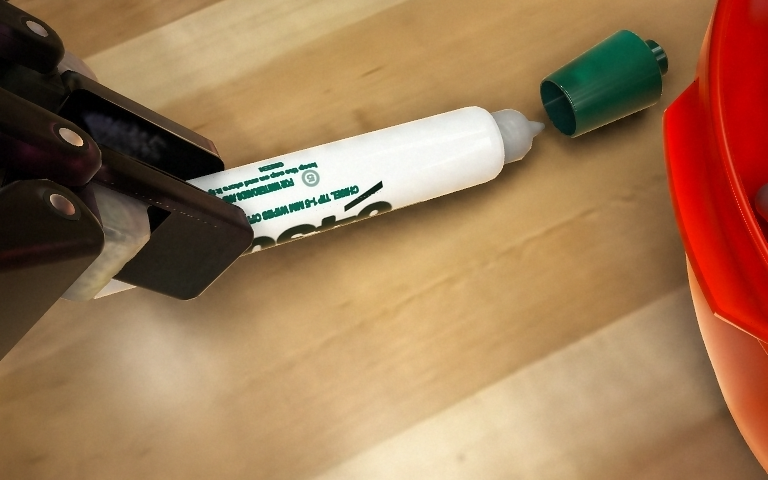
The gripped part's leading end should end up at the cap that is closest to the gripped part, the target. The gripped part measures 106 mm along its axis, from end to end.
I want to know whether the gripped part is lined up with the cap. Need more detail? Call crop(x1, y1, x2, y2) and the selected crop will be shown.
crop(340, 20, 620, 300)
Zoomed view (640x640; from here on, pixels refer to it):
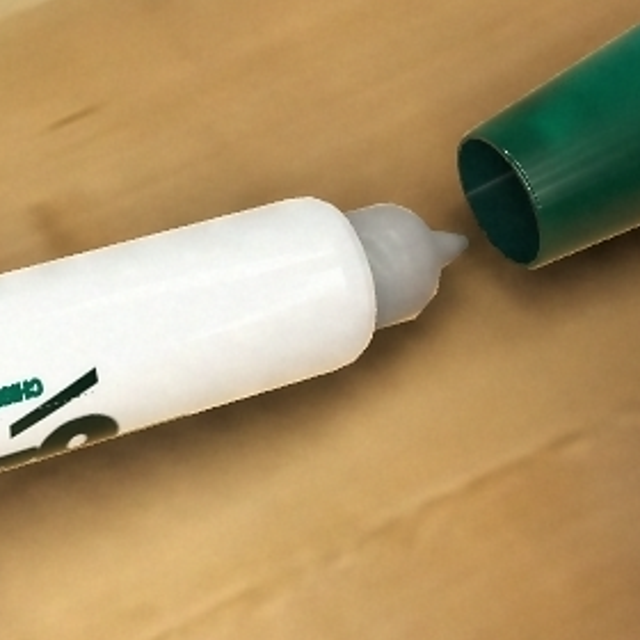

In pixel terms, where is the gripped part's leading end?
(465, 241)

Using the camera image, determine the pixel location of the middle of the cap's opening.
(498, 201)

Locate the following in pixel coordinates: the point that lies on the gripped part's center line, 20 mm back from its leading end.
(291, 291)

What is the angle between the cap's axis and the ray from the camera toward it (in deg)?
67

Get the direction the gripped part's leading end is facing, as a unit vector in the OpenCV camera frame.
[0.91, -0.28, 0.31]

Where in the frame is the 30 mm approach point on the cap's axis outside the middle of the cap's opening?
(242, 335)

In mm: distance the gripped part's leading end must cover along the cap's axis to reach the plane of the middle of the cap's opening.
4.5 mm

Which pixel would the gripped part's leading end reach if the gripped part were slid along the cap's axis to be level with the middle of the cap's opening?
(502, 221)

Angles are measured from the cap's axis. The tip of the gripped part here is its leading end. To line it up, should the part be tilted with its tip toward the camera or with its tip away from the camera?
Tilt it 8° with its tip toward the camera.

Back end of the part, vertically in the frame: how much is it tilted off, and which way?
10°, up

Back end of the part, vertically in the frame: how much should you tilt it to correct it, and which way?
10°, down

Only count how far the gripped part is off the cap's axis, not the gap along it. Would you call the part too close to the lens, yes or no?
No

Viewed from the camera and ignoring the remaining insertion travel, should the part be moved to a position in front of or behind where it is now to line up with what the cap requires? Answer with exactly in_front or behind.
in_front

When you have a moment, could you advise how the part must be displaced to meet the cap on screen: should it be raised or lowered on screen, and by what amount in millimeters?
Raised, 2.0 mm

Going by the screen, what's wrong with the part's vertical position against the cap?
It's low
